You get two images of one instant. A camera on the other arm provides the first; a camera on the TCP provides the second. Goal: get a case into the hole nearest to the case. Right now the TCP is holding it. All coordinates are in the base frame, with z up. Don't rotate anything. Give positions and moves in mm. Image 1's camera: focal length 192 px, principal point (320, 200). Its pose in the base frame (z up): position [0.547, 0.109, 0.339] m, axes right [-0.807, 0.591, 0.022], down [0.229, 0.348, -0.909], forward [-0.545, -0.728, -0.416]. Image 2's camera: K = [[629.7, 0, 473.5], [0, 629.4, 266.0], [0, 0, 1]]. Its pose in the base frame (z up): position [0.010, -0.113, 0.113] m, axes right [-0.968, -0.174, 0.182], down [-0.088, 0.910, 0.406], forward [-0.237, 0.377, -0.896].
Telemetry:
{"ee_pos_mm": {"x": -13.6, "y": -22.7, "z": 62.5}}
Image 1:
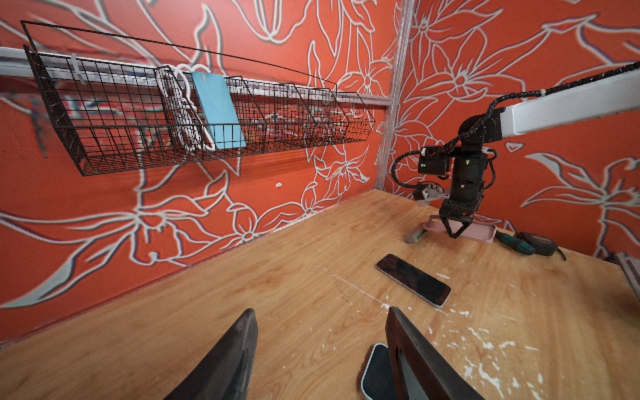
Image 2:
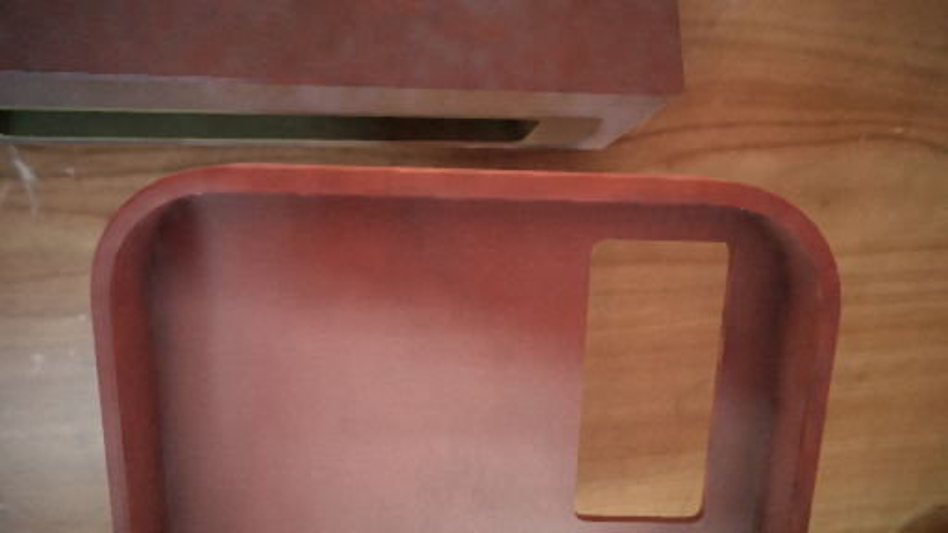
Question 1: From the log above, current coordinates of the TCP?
{"x": -13.6, "y": -22.7, "z": 62.5}
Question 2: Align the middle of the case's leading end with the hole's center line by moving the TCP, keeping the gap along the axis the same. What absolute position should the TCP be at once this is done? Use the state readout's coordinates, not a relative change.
{"x": 6.6, "y": -5.8, "z": 37.4}
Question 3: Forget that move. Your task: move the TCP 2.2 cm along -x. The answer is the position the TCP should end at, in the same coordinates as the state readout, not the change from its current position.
{"x": -35.6, "y": -22.7, "z": 62.5}
